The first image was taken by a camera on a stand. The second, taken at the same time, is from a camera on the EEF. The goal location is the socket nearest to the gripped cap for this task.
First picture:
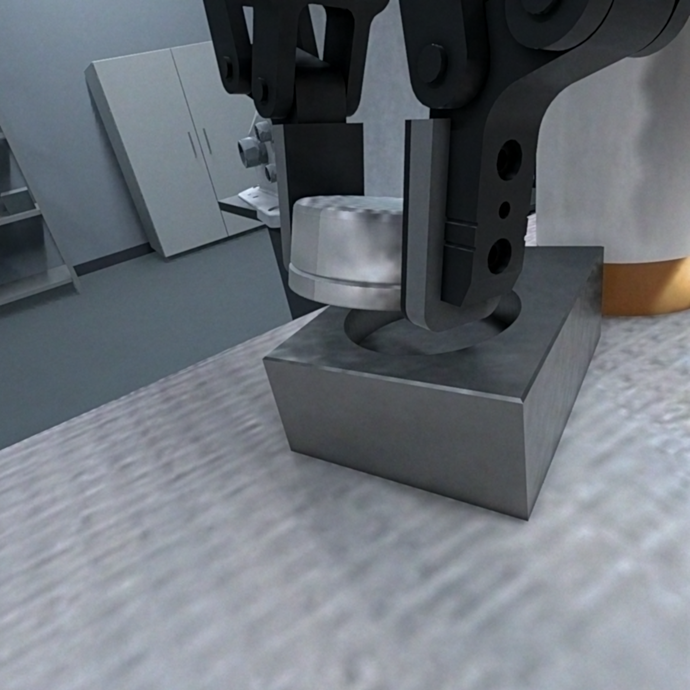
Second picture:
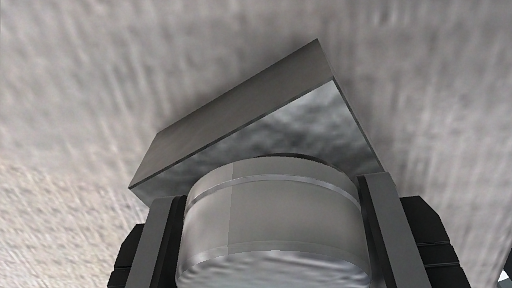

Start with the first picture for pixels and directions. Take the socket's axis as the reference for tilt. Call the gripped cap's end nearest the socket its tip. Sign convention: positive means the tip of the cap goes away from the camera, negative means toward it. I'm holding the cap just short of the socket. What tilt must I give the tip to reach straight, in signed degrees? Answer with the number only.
8
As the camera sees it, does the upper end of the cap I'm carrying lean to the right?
Yes
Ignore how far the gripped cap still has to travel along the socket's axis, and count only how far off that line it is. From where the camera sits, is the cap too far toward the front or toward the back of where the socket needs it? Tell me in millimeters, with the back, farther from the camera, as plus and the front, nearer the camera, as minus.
-10.2 mm
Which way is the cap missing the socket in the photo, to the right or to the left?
It's missing it to the left.
